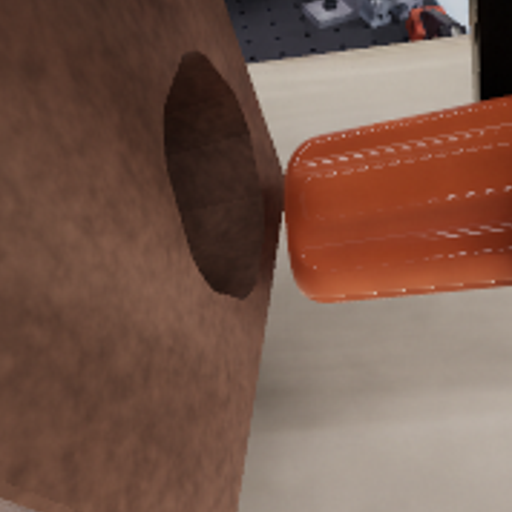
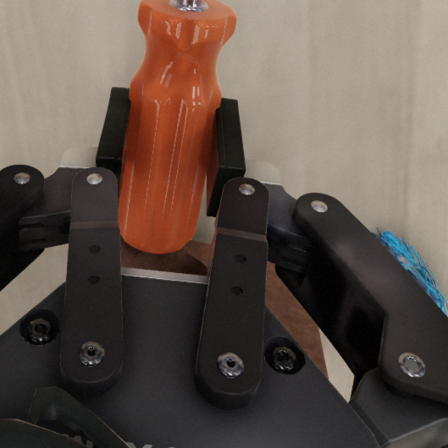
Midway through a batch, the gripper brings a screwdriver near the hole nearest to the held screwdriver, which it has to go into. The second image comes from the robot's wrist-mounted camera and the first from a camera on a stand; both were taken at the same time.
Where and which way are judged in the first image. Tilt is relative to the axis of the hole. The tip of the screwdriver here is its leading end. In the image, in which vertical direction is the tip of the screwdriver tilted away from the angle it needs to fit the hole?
Up
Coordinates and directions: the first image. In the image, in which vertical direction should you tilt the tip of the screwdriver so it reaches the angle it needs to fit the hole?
Down
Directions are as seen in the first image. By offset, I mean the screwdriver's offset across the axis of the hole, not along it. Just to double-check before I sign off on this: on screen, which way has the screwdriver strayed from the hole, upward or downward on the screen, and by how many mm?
Downward, 9 mm
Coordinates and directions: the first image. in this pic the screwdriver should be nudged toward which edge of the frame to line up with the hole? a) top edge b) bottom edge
a
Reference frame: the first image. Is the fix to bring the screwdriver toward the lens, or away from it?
Toward the lens, 19 mm.
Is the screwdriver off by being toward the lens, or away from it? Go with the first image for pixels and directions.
Away from the lens, 19 mm.
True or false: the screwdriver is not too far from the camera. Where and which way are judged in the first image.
False
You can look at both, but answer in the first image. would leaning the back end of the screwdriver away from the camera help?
no
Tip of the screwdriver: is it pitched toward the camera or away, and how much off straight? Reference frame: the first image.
Toward, 9°
